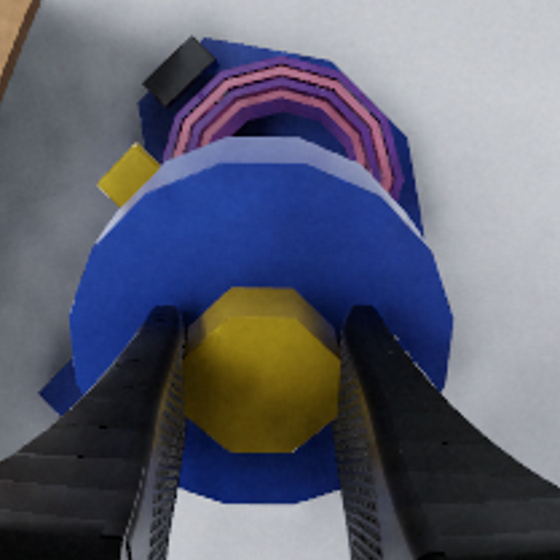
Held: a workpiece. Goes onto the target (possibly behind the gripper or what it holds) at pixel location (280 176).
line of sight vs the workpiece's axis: 22°
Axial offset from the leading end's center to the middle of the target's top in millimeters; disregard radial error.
Unclear when looking along the axis: about 14 to 34 mm. A look from the side would help.
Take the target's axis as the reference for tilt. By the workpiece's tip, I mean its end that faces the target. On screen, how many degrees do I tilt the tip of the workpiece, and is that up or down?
17°, down
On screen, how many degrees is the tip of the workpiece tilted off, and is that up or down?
17°, up
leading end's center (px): [261, 298]
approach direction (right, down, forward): [0.03, -0.04, 1.00]
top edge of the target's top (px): [279, 56]
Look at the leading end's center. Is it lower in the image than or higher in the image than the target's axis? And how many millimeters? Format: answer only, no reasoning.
28.1 mm lower
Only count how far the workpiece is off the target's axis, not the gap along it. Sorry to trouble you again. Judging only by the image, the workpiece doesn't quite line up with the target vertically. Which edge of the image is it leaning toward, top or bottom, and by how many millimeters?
Bottom, 28.1 mm
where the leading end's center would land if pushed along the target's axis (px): [267, 287]
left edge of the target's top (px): [158, 177]
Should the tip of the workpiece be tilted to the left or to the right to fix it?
The tip should be tilted to the right.
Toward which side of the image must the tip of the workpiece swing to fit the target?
Right
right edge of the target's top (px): [402, 177]
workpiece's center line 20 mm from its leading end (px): [261, 338]
